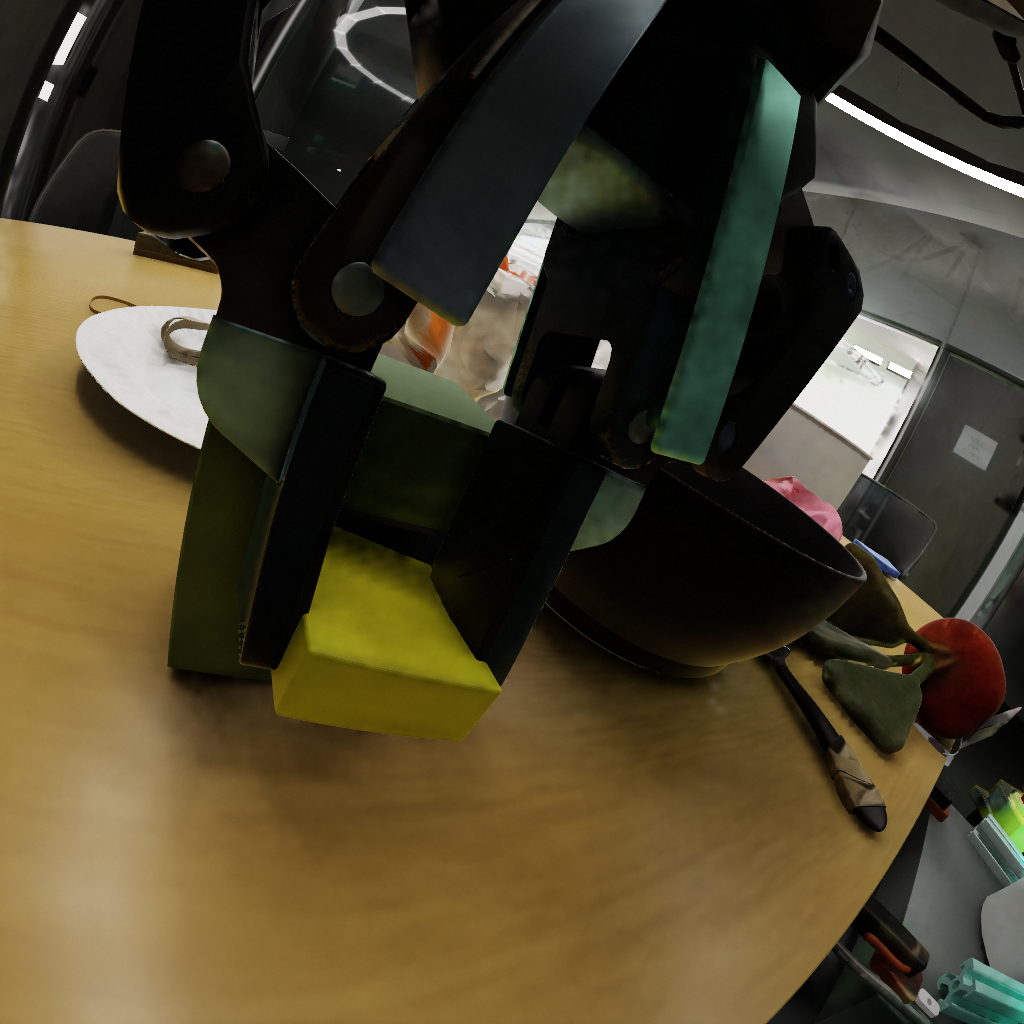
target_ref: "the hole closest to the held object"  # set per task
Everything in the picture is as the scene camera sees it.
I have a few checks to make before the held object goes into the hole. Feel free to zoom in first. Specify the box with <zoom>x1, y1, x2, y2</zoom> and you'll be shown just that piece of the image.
<zoom>150, 360, 570, 780</zoom>
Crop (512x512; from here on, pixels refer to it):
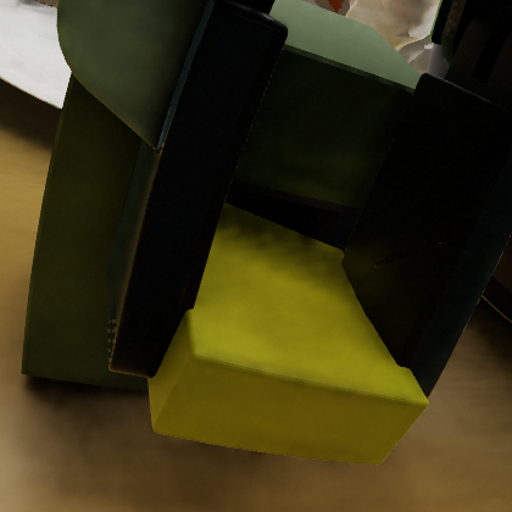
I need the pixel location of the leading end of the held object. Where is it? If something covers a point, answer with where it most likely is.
(245, 247)
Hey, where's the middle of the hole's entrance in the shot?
(240, 227)
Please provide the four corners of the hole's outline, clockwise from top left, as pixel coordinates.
(156, 170), (341, 212), (311, 274), (135, 243)
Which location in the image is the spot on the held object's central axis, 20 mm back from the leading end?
(274, 341)
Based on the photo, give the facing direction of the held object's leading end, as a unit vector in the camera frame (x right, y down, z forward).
[-0.42, -0.46, 0.78]
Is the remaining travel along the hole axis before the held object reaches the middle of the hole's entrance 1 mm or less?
No
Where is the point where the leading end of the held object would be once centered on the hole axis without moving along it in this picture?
(245, 250)
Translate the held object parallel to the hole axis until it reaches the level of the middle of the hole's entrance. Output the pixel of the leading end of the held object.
(239, 225)
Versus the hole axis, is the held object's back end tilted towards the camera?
Yes
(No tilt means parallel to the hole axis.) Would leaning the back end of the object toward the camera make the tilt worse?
Yes
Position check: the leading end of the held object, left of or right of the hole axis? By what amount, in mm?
0 mm
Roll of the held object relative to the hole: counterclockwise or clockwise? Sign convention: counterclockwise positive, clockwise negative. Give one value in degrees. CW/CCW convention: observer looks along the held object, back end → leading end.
-10
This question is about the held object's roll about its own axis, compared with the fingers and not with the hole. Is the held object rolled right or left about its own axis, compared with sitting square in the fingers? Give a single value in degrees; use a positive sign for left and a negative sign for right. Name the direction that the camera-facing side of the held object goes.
-9
